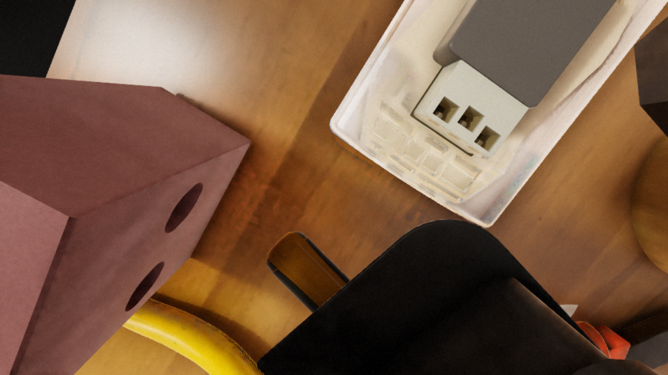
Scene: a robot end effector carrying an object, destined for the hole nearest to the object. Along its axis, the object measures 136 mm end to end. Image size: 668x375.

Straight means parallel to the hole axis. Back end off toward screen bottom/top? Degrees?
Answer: Toward screen bottom, 15°

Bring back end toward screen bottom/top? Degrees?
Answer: Toward screen top, 15°

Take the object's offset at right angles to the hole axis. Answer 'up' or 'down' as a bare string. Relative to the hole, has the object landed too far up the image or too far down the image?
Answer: up

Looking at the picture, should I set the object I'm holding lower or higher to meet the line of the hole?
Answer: lower

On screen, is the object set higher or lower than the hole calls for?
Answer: higher
